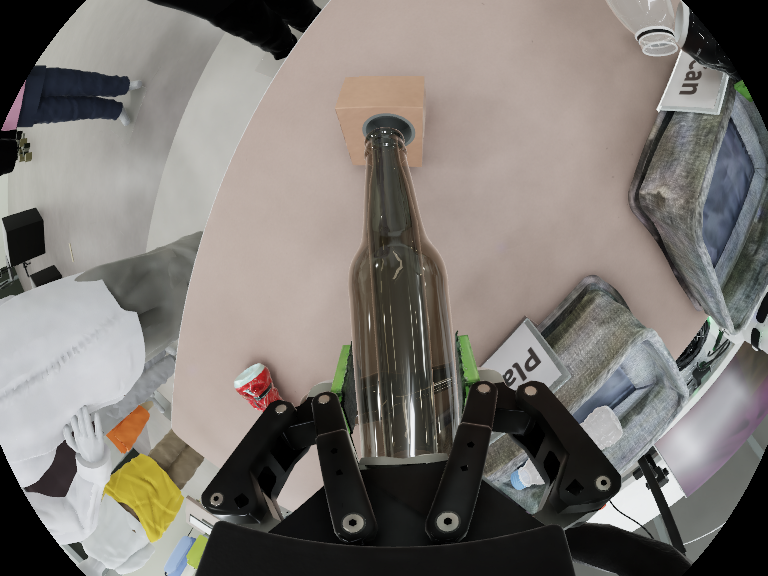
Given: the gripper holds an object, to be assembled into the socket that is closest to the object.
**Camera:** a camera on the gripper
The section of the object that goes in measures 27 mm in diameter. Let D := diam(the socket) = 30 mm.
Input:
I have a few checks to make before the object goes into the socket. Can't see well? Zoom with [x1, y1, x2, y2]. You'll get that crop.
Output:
[310, 80, 510, 280]
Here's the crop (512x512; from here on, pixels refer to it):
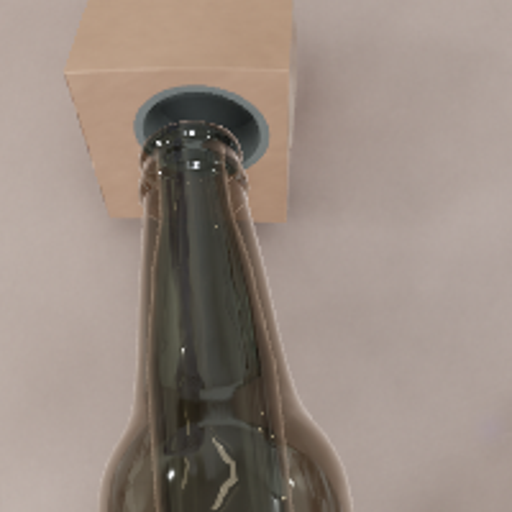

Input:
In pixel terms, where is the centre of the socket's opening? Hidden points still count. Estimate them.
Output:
(201,133)

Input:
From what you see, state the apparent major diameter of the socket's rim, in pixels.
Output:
118 px

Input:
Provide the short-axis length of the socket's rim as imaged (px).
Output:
78 px

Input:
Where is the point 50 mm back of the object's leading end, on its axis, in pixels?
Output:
(206,320)

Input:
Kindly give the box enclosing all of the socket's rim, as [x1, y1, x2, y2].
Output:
[142, 91, 260, 170]

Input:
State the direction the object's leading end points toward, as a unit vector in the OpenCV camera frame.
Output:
[-0.08, -0.98, 0.18]

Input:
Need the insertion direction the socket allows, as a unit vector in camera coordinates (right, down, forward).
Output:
[0.11, -0.97, 0.23]

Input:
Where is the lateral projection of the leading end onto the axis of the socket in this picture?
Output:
(199,145)

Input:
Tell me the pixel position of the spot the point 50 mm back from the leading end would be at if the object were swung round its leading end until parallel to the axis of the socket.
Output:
(164,314)

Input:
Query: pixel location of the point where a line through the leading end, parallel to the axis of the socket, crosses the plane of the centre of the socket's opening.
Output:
(191,138)

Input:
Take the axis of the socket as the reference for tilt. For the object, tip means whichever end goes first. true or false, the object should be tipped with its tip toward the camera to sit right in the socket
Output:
false

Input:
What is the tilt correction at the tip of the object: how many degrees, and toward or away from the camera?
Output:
2° away from the camera

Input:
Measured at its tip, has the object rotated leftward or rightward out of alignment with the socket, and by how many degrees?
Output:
Leftward, 11°

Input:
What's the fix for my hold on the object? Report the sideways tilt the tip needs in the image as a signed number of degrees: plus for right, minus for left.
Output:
11°
